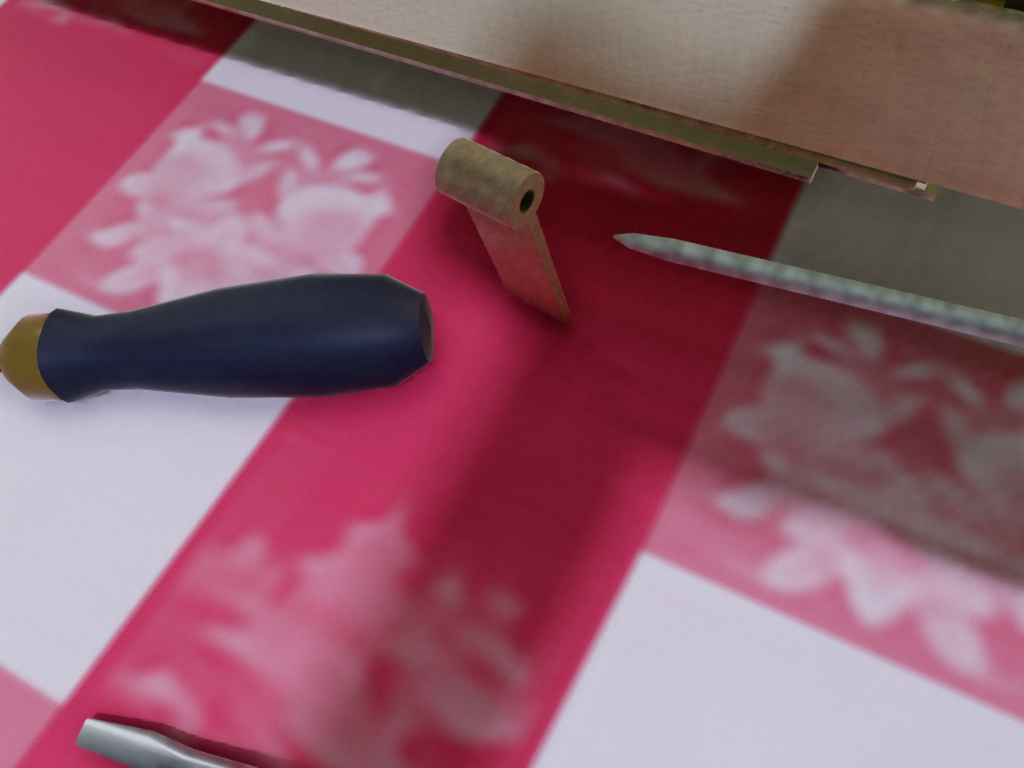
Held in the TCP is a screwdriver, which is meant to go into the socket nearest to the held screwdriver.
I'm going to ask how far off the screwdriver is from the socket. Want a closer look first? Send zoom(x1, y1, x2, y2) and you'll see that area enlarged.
zoom(470, 90, 760, 380)
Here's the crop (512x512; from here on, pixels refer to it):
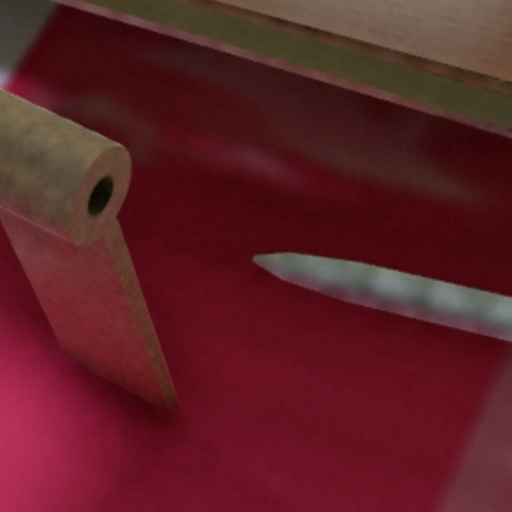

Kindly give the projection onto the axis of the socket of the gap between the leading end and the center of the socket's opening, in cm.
2.1 cm

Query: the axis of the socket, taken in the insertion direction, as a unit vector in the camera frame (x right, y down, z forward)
[-0.80, -0.46, 0.38]

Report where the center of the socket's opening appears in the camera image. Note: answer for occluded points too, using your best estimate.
(100, 196)

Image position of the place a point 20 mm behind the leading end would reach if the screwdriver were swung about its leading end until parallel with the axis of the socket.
(409, 332)

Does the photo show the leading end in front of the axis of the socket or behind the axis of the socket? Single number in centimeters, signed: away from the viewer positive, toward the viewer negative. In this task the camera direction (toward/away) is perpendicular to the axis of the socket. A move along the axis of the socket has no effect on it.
-0.1

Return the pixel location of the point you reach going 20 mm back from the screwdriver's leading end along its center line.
(423, 298)

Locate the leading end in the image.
(254, 258)

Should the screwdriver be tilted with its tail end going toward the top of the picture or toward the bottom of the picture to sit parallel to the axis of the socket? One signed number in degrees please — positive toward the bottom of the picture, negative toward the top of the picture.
11

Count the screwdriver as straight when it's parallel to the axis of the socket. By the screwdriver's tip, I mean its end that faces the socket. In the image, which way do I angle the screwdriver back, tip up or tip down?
Tip up

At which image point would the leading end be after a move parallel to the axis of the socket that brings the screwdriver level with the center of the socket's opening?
(100, 185)

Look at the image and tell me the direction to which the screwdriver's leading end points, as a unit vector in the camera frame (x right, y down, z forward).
[-0.88, -0.28, 0.39]

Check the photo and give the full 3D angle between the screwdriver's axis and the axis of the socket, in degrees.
12°
